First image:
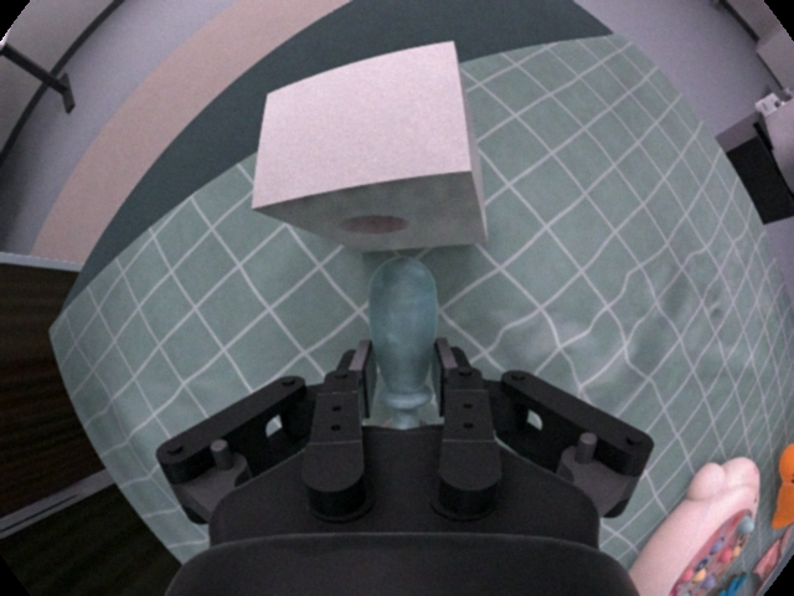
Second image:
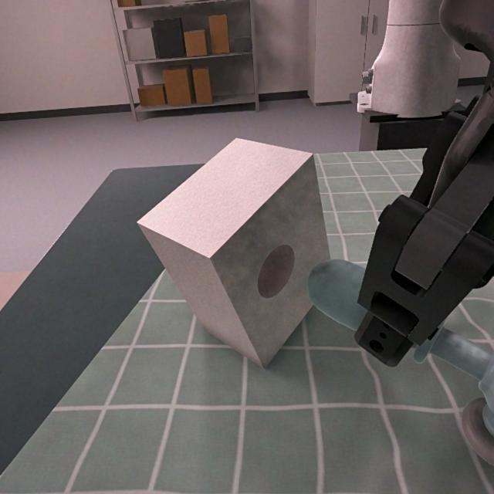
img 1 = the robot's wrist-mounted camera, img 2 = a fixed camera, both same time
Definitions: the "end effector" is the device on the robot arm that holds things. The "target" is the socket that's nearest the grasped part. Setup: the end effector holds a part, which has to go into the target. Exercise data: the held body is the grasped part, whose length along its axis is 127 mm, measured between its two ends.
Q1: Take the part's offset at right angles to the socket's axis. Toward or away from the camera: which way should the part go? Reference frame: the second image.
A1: Toward the camera
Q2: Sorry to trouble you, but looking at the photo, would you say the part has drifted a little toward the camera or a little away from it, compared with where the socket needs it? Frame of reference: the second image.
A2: away
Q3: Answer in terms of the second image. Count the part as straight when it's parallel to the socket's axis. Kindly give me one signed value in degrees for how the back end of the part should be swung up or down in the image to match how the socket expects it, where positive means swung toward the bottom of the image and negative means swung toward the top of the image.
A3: -5°
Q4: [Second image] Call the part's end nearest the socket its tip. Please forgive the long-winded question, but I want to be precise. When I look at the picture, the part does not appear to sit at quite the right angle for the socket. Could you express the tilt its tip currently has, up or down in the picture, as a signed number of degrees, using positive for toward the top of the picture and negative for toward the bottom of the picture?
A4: +5°
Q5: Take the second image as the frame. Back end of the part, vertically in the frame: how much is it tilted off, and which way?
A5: 5°, down
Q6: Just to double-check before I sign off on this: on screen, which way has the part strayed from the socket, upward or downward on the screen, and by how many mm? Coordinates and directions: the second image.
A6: Upward, 6.6 mm
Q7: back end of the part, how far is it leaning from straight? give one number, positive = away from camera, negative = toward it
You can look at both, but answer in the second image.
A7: +5°
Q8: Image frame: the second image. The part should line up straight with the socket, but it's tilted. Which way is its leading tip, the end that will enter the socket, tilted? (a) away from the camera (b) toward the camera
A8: b
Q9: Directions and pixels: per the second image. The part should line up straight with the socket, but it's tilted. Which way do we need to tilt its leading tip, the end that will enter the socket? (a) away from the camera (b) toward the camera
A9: a
